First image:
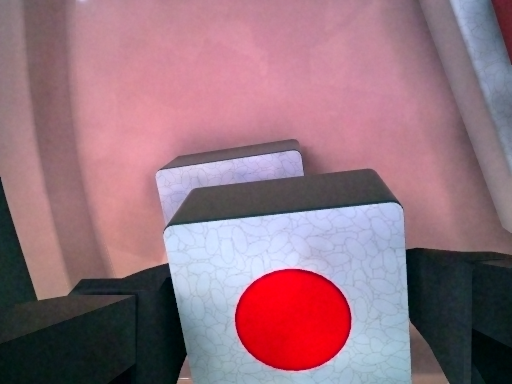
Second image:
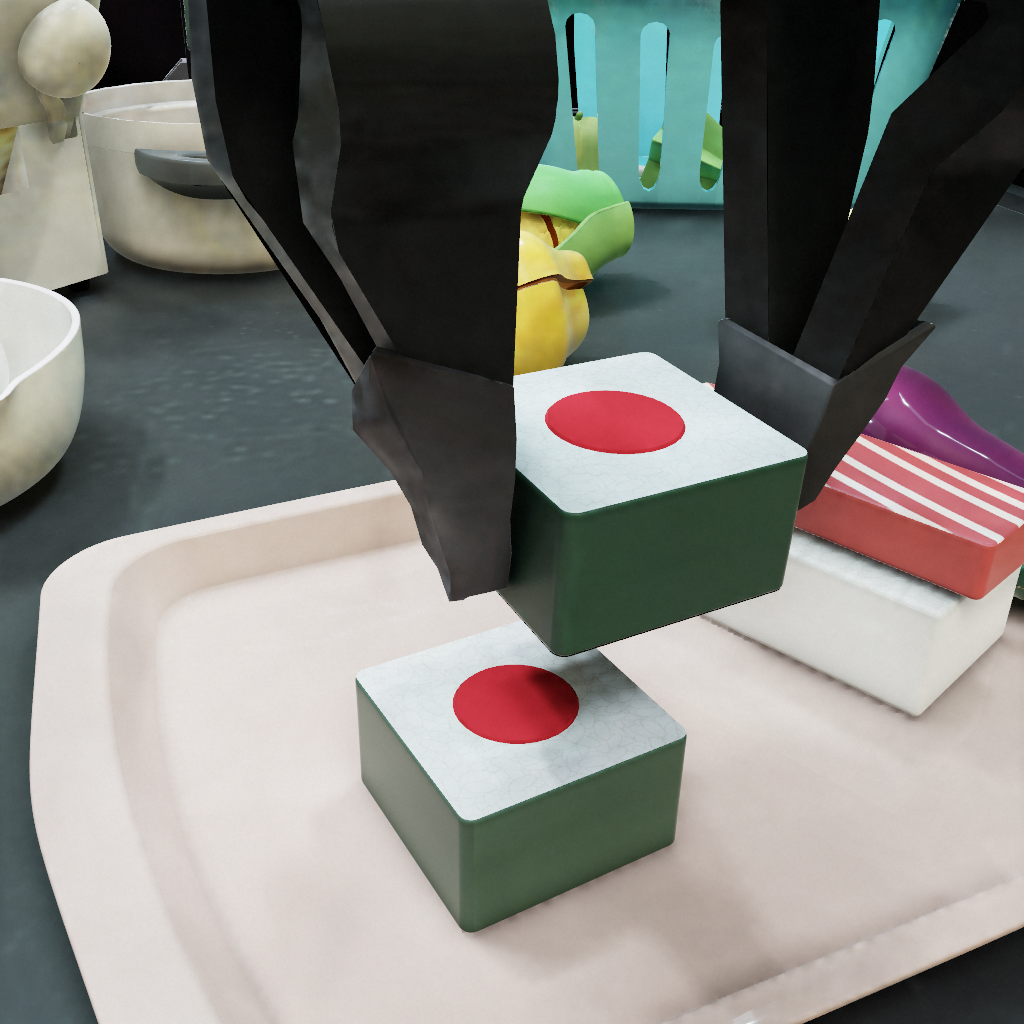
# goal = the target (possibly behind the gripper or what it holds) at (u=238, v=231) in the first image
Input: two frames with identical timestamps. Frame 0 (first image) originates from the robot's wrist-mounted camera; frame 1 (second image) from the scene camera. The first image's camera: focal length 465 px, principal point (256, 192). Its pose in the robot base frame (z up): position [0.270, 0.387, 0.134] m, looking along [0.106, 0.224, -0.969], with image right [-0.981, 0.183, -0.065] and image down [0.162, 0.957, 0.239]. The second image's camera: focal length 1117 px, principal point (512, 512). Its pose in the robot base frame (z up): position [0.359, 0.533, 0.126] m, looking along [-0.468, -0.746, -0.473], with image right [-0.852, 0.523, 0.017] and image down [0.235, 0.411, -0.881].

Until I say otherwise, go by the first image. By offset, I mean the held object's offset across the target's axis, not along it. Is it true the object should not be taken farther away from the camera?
No
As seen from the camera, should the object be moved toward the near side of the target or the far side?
far
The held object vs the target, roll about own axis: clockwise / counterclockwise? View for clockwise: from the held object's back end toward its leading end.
clockwise
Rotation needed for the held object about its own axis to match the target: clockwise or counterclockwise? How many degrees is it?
1.6° counterclockwise
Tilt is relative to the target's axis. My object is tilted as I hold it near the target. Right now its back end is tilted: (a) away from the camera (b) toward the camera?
a
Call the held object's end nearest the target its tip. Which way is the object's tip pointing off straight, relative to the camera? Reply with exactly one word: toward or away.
toward
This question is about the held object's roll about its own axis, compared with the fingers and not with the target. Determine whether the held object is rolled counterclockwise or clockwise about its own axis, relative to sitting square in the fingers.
counterclockwise
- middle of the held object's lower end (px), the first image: (291, 264)
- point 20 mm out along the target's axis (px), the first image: (228, 262)
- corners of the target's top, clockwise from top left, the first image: (152, 170), (301, 148), (321, 291), (181, 307)
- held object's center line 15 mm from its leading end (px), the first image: (292, 302)
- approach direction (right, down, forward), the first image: [0.06, -0.24, 0.97]
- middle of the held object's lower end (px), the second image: (602, 554)
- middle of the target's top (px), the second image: (515, 700)
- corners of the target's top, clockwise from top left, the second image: (349, 670), (555, 606), (694, 733), (464, 824)
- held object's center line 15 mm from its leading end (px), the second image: (611, 461)
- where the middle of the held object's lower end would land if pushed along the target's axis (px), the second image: (594, 679)
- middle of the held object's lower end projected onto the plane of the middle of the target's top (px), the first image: (290, 230)
